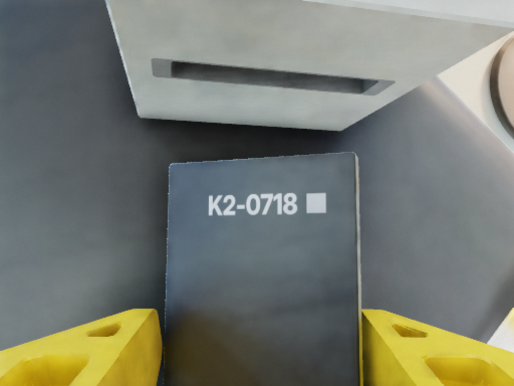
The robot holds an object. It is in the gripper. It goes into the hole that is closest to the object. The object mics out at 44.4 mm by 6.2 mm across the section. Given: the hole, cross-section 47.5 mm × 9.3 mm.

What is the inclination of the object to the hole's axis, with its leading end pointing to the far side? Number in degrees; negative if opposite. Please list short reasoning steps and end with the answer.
Leading end at [258, 160]
30 mm back along its center line: [257, 293]
If it were straight, that would be at [256, 292]
The difference has a component of 0.3 px to the near side
At about 0.68 px/mm, that's 0.3 / 0.68 = 0.4 mm
Its back end leans asin(0.4 / 30) = 1° that way, so its leading end points to the far side
=> 1

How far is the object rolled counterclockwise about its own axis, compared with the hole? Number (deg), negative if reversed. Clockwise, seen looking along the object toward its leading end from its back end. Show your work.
Across its leading end, its midline runs from [174, 165] to [356, 153]
Matched to the hole, that would run from [159, 155] to [348, 164]
So it's rolled about 32° counterclockwise
=> 32

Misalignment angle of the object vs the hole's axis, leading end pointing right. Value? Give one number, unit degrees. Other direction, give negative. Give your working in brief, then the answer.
Leading end at [258, 160]
30 mm back along its center line: [257, 293]
If it were straight, that would be at [256, 292]
The difference has a component of 1.2 px right
At about 4.48 px/mm, that's 1.2 / 4.48 = 0.3 mm
Its back end leans asin(0.3 / 30) = 1° that way, so its leading end points left
=> -1

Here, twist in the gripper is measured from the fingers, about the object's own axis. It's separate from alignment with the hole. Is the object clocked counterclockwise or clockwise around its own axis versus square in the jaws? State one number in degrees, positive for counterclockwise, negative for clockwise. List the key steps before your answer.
Across its leading end, its midline runs from [174, 165] to [356, 153]
Square in the fingers, that would run from [162, 159] to [354, 160]
So it's rolled about 21° counterclockwise
=> 21

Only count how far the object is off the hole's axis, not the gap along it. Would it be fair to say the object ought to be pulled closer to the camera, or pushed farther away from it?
pulled

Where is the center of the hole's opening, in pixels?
[275, 78]

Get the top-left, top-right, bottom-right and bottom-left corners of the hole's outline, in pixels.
[170, 60], [380, 80], [362, 93], [170, 77]

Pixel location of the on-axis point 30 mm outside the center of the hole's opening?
[274, 209]

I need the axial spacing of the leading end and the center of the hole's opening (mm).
18.7 mm

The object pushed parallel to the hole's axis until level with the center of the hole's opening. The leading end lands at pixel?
[259, 81]

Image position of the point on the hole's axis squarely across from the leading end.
[274, 159]
